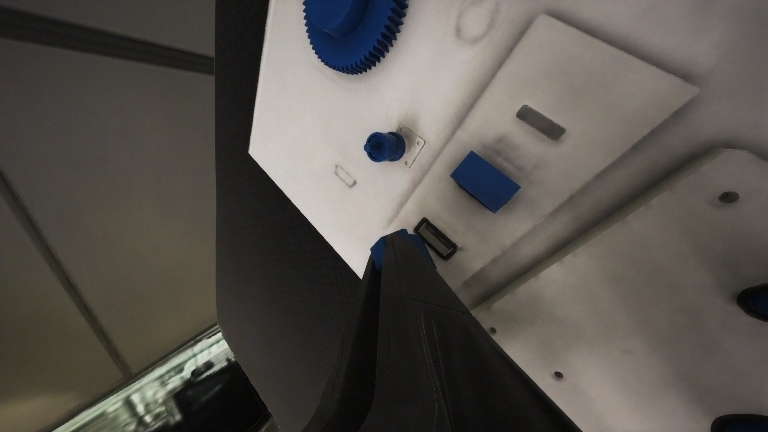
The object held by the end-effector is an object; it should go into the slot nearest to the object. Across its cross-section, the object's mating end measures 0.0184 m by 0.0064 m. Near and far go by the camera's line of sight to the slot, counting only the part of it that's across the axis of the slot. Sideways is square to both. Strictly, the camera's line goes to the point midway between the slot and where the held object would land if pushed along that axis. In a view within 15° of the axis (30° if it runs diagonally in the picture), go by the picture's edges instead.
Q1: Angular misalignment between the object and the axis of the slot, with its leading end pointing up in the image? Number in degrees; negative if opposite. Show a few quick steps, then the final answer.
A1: Leading end at (423, 254)
20 mm back along its center line: (391, 253)
If it were straight, that would be at (402, 274)
The difference has a component of 23.2 px up in the image
At about 2.51 px/mm, that's 23.2 / 2.51 = 9.2 mm
Its rear end leans asin(9.2 / 20) = 27° that way, so its leading end points down in the image
So: -27

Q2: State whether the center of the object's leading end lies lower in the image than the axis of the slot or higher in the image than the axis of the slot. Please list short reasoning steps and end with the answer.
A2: Leading end at (423, 254), slot at (434, 239)
Gap along the axis ≈ 15.6 mm
Pushed straight in, it lands at (436, 242)
Its miss has a component of 3.6 px down in the image
Scale that way ≈ 1.96 px/mm
Offset = 3.6 / 1.96 = 1.8 mm
So: Lower

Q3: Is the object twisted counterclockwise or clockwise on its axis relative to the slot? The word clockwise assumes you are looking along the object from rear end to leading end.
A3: Clockwise

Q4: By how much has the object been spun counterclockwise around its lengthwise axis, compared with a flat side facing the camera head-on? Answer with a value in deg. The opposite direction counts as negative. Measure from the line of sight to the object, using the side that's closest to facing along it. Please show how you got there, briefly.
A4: Across its leading end, its midline runs from (416, 238) to (432, 272)
Square to the camera, that would run from (423, 235) to (423, 274)
So it's rolled about 32° counterclockwise
So: 32

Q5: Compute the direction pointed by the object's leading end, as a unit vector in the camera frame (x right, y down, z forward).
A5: [0.78, 0.12, 0.61]
